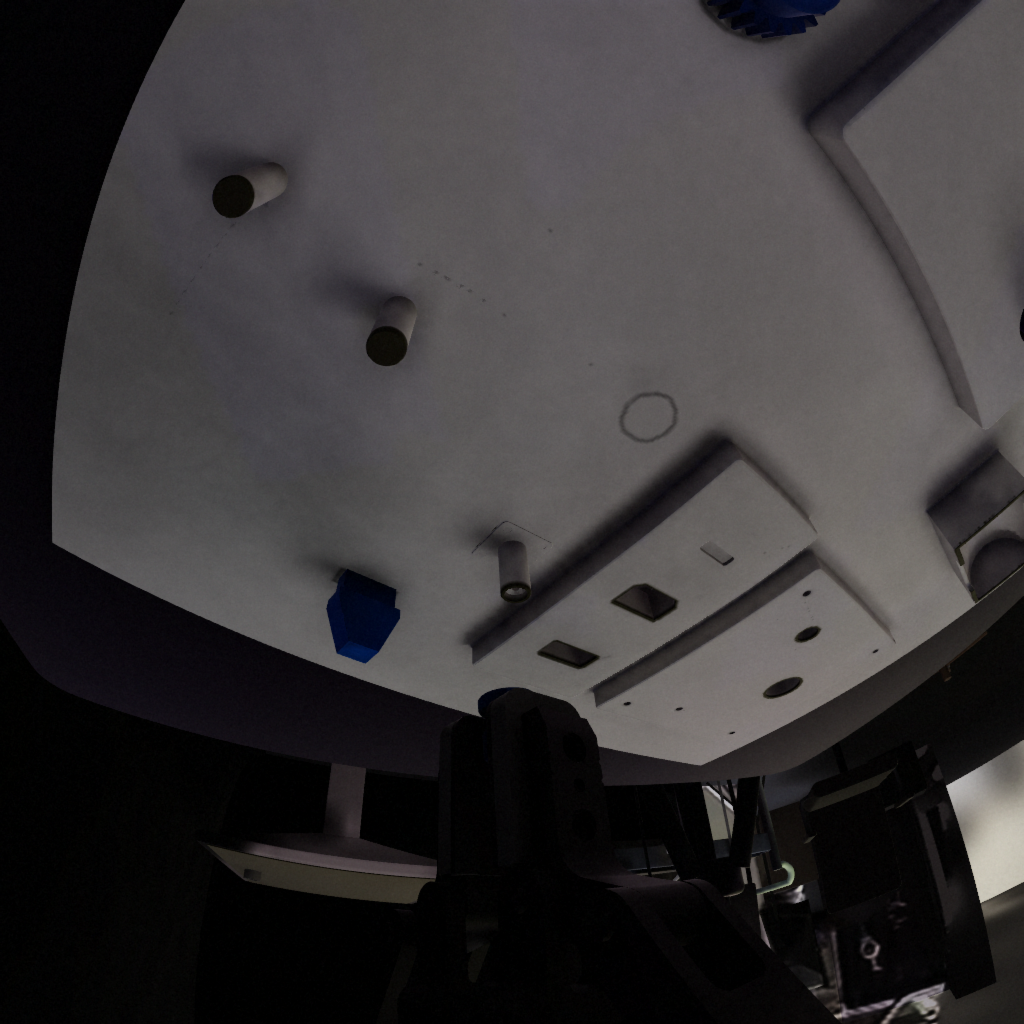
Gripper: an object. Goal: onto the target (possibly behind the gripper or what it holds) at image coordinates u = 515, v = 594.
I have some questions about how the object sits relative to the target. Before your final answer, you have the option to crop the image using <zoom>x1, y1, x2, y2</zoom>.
<zoom>400, 560, 570, 730</zoom>
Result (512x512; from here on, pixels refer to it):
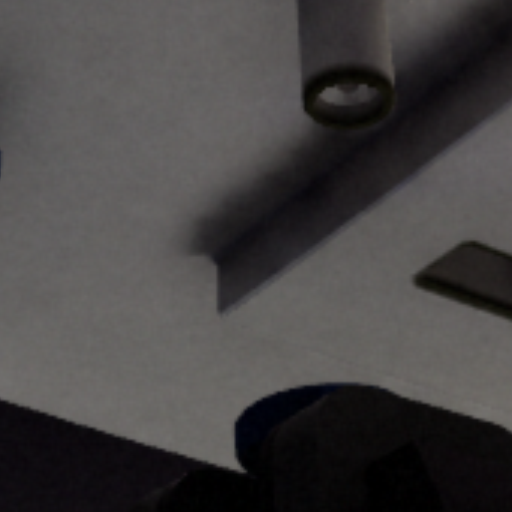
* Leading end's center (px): (322, 415)
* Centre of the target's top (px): (349, 105)
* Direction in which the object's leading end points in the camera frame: [-0.09, -0.73, 0.68]
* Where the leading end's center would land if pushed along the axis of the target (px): (308, 106)
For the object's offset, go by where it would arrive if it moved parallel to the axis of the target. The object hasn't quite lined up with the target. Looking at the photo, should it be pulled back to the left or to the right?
It should be pulled back to the right.
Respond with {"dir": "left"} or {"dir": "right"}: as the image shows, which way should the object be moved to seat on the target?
{"dir": "right"}
